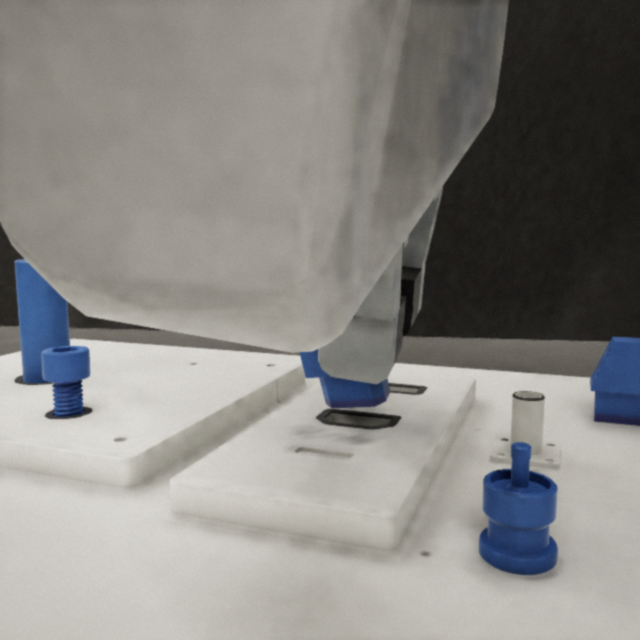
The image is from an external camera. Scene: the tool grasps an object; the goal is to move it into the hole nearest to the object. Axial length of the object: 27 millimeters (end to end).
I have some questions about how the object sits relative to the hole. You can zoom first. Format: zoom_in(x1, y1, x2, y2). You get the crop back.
zoom_in(280, 320, 420, 460)
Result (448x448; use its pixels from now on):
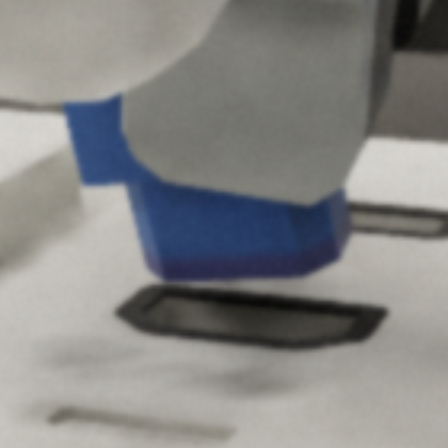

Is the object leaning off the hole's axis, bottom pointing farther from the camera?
Yes

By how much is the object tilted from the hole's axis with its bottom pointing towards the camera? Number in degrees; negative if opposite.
-12

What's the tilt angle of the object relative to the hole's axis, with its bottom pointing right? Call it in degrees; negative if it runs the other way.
12

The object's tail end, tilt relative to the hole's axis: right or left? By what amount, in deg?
Left, 12°
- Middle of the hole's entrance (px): x=246, y=317
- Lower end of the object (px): x=245, y=257
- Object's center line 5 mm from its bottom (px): x=234, y=206
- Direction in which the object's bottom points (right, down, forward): [0.23, 0.91, 0.34]
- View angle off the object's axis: 62°
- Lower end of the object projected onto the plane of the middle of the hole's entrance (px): x=245, y=315
